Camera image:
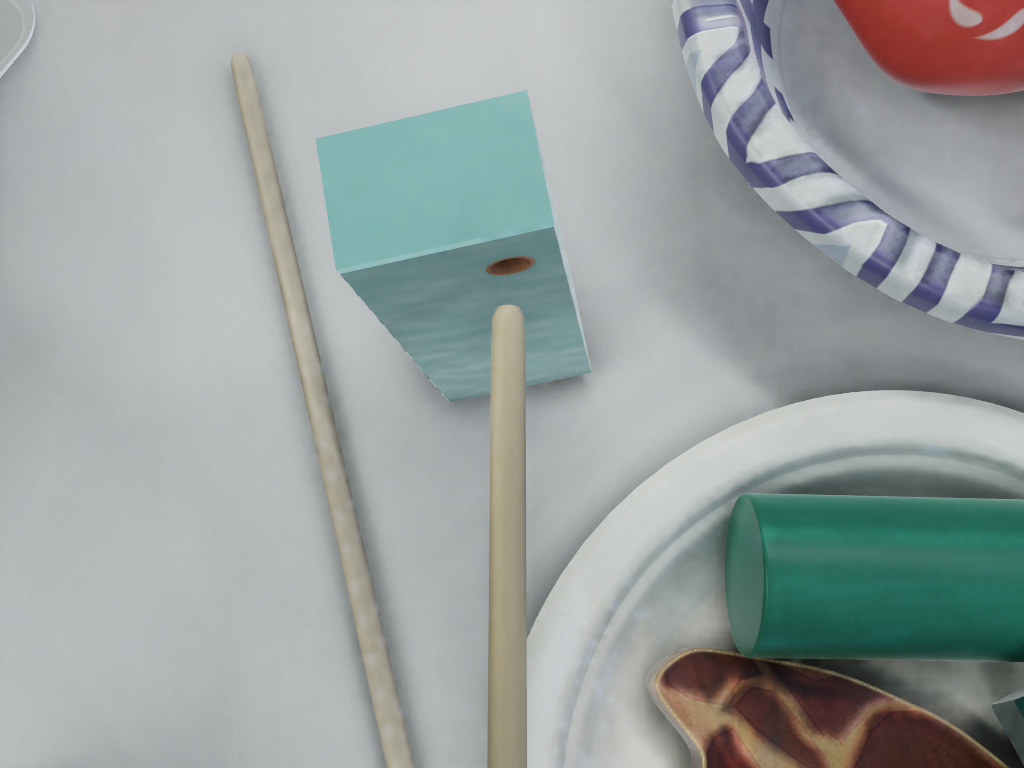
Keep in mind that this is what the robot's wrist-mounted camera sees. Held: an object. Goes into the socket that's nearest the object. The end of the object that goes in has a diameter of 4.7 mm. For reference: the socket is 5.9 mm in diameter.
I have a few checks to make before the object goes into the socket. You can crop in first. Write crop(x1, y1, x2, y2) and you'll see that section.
crop(330, 180, 640, 490)
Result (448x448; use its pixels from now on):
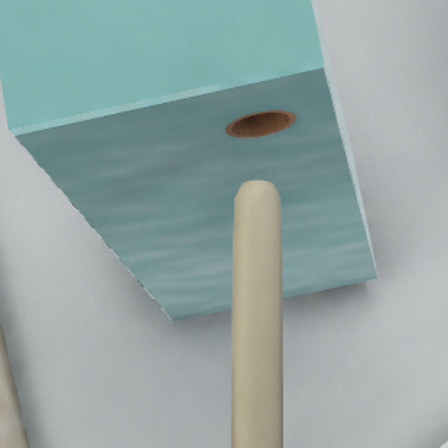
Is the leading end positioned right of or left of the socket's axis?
Left
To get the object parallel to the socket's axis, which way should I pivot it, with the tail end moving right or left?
Right
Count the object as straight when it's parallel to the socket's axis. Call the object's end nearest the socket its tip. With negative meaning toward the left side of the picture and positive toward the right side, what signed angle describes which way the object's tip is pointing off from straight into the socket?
+10°
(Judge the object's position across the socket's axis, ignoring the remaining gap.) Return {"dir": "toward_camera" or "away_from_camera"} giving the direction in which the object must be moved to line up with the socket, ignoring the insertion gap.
{"dir": "away_from_camera"}
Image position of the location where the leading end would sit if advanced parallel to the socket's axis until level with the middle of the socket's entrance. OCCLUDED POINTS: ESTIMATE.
[244, 117]
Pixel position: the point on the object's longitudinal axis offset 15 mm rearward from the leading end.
[257, 334]
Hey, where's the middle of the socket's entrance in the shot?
[260, 124]
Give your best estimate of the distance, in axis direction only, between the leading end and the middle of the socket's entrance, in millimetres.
7 mm
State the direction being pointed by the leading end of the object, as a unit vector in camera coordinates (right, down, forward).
[0.00, -0.95, 0.32]
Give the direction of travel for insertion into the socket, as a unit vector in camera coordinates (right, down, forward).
[-0.18, -0.95, 0.24]
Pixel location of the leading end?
[257, 186]
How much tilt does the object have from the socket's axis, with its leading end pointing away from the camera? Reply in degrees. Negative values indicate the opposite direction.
5
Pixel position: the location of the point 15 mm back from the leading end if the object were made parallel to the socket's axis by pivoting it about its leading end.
[286, 335]
